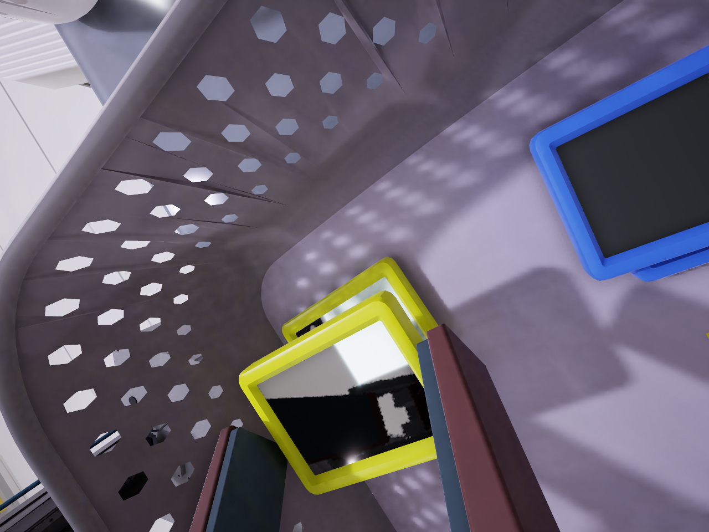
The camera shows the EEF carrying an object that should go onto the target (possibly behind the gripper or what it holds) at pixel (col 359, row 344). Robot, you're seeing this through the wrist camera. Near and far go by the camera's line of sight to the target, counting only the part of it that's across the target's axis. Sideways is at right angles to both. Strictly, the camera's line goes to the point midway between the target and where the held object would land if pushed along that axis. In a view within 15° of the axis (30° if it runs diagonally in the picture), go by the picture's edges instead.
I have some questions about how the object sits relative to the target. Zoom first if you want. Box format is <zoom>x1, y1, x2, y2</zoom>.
<zoom>110, 140, 500, 530</zoom>
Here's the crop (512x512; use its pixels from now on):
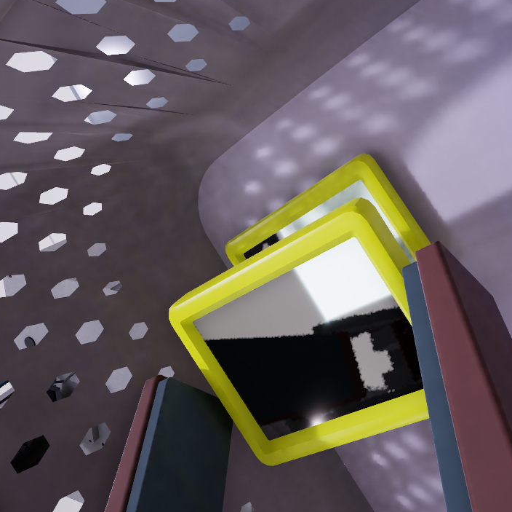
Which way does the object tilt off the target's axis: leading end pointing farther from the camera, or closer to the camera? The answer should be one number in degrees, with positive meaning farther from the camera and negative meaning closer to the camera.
-0.2
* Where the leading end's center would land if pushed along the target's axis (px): (352, 274)
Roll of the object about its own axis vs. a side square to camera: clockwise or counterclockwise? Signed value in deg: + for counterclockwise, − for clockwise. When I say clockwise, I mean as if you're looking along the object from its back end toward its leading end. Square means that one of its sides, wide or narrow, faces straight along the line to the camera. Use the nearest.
-29.4
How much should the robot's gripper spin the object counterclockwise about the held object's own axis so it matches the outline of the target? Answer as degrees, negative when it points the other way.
2.1
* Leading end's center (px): (316, 332)
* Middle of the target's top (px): (326, 269)
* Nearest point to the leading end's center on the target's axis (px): (285, 325)
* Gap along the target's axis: 28.0 mm
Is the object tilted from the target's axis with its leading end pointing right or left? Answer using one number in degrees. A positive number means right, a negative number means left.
-0.4
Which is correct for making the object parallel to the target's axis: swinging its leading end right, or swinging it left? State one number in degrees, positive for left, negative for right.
-0.4
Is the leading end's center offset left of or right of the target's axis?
Right
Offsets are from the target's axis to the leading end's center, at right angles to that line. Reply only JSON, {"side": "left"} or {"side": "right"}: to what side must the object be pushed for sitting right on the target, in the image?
{"side": "left"}
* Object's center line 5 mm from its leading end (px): (308, 346)
